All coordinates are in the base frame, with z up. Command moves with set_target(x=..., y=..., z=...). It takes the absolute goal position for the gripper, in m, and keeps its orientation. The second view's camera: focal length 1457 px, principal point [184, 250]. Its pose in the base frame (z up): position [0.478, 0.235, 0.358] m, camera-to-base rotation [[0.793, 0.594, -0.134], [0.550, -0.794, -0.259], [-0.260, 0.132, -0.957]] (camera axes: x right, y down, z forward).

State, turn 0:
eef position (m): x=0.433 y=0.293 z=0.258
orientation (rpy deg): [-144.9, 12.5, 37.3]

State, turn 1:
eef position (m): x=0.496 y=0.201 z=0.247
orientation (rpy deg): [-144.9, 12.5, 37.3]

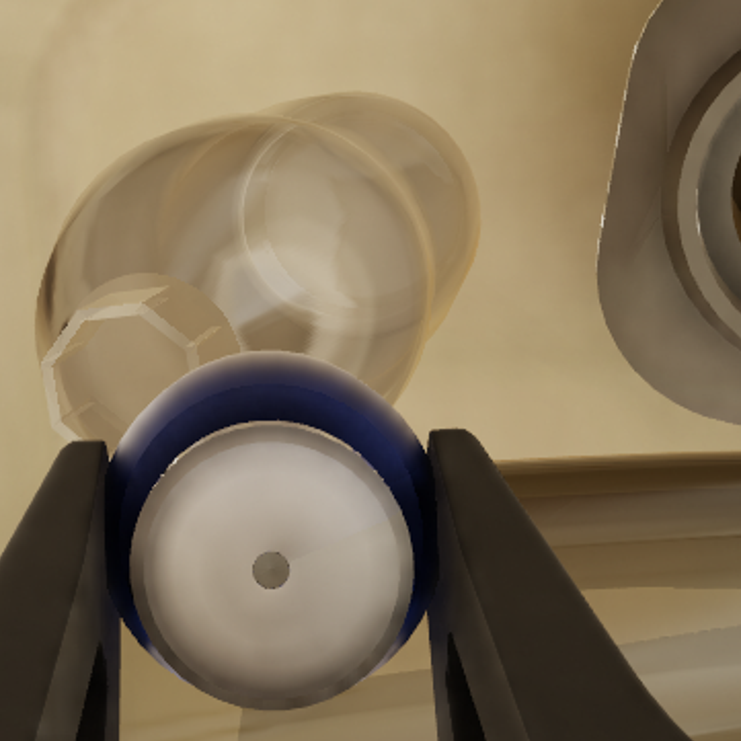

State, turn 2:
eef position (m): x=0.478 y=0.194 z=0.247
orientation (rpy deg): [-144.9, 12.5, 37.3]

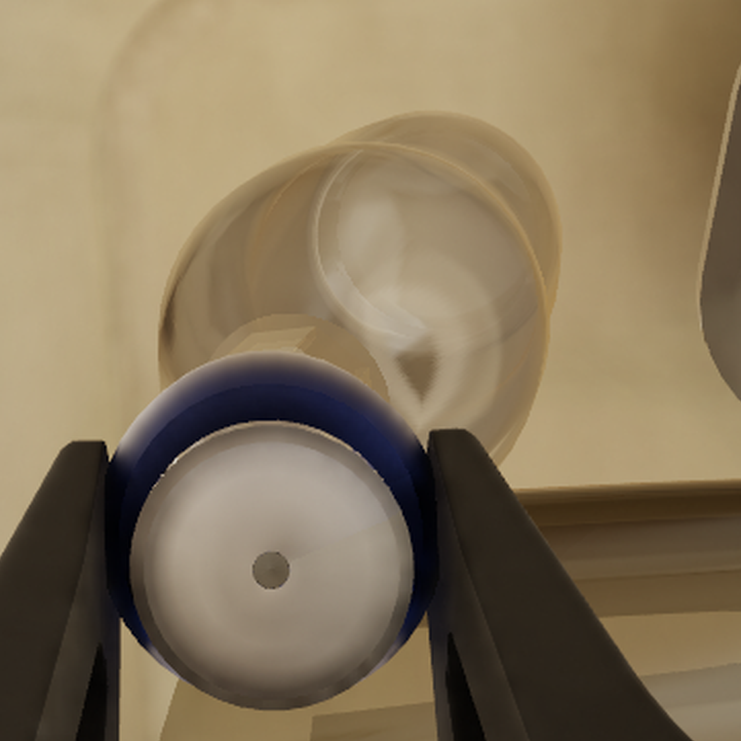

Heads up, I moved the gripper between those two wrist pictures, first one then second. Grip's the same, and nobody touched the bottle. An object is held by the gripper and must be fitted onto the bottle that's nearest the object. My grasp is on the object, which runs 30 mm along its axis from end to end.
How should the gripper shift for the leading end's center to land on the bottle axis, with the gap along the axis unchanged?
set_target(x=0.474, y=0.184, z=0.247)
